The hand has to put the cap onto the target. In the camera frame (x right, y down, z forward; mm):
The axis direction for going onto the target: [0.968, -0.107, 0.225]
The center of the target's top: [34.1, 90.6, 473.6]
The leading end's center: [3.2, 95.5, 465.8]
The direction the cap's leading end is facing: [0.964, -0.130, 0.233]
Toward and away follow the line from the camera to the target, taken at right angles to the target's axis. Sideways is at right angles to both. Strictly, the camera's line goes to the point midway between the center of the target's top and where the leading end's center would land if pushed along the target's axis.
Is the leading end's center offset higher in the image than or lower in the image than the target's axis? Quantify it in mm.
Lower, 1.5 mm
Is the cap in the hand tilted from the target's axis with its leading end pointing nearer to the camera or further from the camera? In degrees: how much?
Further, 0.2 degrees
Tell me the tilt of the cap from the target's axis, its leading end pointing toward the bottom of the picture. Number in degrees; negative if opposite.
-1.4
